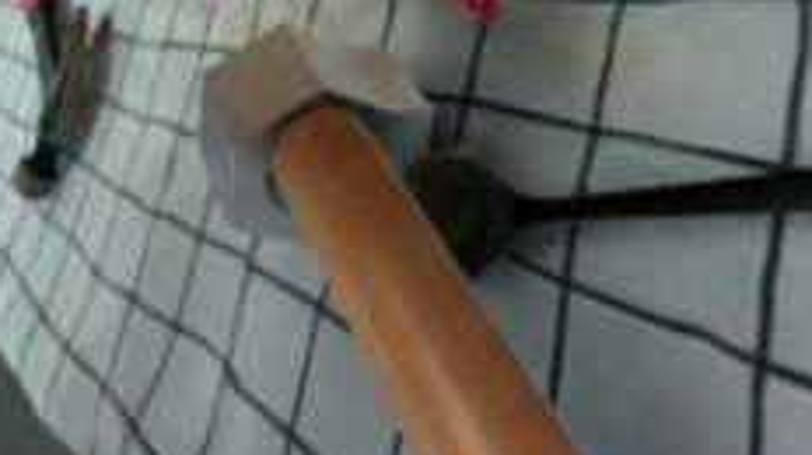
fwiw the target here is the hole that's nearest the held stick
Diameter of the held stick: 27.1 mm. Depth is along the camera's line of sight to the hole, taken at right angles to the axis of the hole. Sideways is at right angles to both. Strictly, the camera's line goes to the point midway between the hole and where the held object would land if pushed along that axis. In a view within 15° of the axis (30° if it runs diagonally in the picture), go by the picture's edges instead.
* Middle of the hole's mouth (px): (316, 171)
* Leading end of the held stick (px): (318, 148)
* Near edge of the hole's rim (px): (297, 137)
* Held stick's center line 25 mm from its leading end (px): (356, 214)
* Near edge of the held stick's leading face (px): (300, 116)
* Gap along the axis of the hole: 4 mm
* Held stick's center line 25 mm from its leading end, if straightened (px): (355, 213)
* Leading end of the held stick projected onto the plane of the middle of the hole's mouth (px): (313, 138)
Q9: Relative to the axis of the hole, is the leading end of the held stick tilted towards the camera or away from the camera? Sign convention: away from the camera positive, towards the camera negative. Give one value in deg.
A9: -1
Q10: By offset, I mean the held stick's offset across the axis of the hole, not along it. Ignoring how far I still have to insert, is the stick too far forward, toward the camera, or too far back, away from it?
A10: It's too far forward.
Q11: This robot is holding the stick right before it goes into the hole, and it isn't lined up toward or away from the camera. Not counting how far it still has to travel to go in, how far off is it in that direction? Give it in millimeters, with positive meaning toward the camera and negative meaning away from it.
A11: +12 mm
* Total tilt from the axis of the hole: 1 deg
